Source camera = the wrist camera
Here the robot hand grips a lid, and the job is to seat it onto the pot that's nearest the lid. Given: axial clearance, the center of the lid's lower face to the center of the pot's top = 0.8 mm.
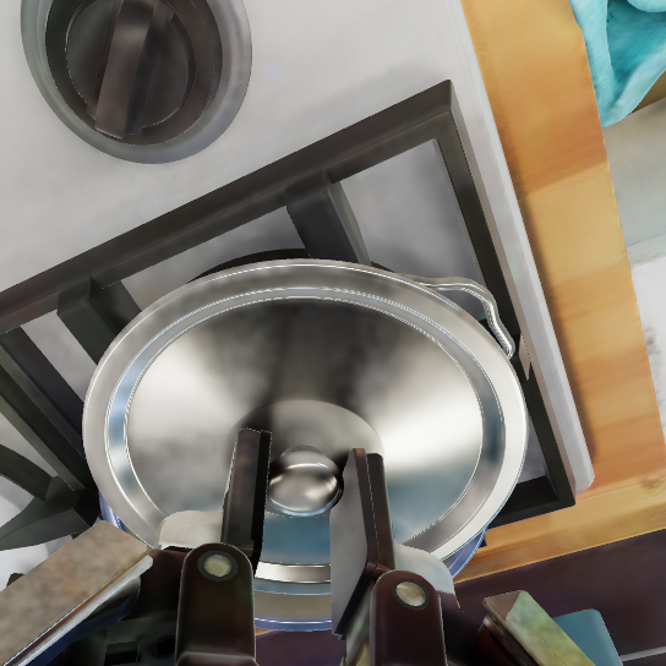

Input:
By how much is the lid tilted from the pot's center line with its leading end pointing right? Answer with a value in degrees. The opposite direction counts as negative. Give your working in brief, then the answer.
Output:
Leading end at (303, 450)
10 mm back along its center line: (302, 481)
If it were straight, that would be at (302, 480)
The difference has a component of 0.0 px right
At about 4.54 px/mm, that's 0.0 / 4.54 = 0.0 mm
Its tail end leans asin(0.0 / 10) = 0° that way
Answer: 0

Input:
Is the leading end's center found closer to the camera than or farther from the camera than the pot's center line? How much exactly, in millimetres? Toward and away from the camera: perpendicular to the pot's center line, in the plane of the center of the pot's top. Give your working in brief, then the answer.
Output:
Leading end at (303, 450), pot at (294, 518)
Gap along the axis ≈ 0.8 mm
Pushed straight on, it lands at (303, 448)
Its miss has a component of 70.4 px closer to the camera
Scale that way ≈ 2.95 px/mm
Offset = 70.4 / 2.95 = 23.9 mm
Answer: Closer, 23.9 mm
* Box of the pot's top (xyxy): [99, 357, 494, 631]
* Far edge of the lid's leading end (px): (299, 569)
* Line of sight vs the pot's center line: 47°
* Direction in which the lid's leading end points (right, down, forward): [0.03, -0.69, 0.73]
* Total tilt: 0°
